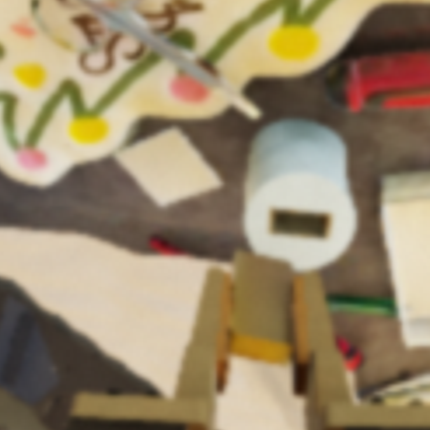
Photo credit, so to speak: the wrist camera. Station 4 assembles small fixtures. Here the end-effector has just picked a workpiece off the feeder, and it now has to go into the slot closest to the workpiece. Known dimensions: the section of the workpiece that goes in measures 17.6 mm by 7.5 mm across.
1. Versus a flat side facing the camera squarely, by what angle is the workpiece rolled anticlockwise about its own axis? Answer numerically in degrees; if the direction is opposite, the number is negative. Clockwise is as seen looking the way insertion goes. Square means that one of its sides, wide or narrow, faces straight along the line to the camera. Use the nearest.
-16
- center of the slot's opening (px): (300, 224)
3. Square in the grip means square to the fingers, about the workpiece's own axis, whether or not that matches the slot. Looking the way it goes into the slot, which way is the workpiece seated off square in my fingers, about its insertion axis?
Clockwise
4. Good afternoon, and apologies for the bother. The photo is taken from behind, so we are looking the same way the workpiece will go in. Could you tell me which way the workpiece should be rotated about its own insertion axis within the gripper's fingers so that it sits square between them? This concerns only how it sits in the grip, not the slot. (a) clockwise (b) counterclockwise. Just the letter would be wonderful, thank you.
b
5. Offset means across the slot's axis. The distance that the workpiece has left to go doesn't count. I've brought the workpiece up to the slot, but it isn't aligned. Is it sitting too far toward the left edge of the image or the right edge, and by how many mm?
The left edge, 13.0 mm
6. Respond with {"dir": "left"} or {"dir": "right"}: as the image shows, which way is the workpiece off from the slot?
{"dir": "left"}
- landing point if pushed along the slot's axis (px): (261, 215)
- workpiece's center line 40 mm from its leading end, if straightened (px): (261, 349)
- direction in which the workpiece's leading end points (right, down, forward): [-0.05, -0.57, 0.82]
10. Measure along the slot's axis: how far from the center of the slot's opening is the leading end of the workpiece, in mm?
Unclear from this far: roughly 21 to 45 mm. A closer look would help.
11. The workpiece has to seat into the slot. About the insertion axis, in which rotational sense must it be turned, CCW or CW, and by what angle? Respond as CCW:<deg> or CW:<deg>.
CCW:9
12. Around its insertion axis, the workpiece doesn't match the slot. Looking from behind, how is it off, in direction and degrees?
Clockwise by 9°
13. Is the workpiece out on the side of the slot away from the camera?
No
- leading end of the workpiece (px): (261, 265)
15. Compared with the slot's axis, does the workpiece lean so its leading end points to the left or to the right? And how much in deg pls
left, 1°
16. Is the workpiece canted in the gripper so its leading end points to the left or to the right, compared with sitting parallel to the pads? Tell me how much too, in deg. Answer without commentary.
left, 1°
